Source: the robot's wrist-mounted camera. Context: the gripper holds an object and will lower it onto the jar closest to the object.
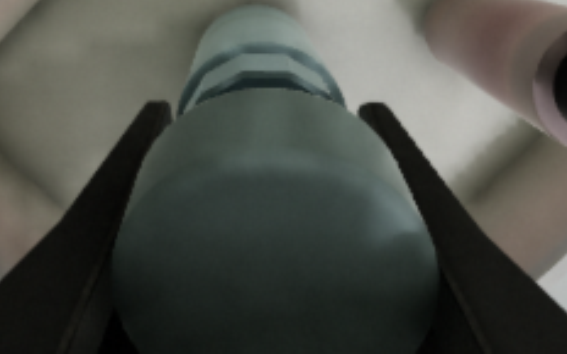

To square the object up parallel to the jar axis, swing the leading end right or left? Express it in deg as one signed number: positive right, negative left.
-2.0
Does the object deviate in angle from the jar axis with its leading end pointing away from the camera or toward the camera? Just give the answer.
toward
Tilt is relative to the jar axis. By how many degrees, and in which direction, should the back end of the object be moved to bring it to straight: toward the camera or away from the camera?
9.7°, toward the camera
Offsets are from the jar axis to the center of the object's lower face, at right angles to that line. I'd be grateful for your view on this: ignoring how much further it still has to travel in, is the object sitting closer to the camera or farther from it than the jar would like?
closer
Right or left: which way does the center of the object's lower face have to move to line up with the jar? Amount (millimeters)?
right, 0.3 mm
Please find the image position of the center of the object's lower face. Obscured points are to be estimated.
[268, 203]
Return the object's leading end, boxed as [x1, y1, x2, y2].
[138, 83, 402, 307]
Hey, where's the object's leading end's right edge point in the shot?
[402, 195]
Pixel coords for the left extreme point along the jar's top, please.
[175, 165]
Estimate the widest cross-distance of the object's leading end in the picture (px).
265 px
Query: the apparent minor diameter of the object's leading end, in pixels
222 px
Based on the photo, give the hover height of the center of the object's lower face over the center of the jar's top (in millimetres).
19.2 mm
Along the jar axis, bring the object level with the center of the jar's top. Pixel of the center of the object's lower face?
[262, 146]
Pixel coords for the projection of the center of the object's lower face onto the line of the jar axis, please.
[271, 216]
